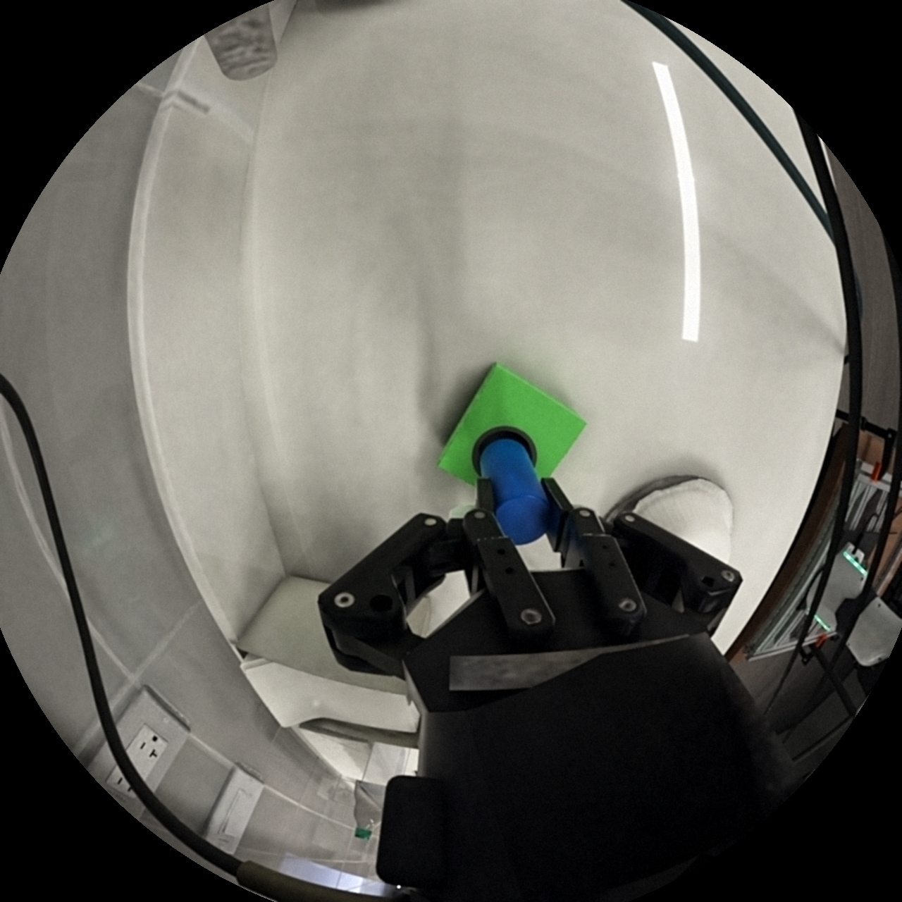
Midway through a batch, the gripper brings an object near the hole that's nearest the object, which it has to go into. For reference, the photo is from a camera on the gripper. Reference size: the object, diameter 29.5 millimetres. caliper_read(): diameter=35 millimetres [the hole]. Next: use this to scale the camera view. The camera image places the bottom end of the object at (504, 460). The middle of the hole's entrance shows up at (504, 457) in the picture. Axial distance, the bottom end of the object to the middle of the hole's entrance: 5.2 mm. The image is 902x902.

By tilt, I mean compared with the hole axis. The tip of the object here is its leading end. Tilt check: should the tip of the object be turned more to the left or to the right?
right
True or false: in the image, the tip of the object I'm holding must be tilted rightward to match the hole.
True
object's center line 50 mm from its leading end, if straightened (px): (507, 500)
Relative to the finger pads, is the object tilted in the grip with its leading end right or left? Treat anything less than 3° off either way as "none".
none
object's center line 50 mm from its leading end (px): (517, 508)
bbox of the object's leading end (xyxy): [480, 438, 527, 481]
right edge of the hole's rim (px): (532, 455)
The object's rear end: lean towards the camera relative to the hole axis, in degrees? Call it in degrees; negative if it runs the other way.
-6
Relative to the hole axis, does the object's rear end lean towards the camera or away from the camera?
away
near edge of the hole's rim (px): (502, 430)
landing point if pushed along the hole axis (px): (503, 457)
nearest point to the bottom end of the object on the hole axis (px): (504, 460)
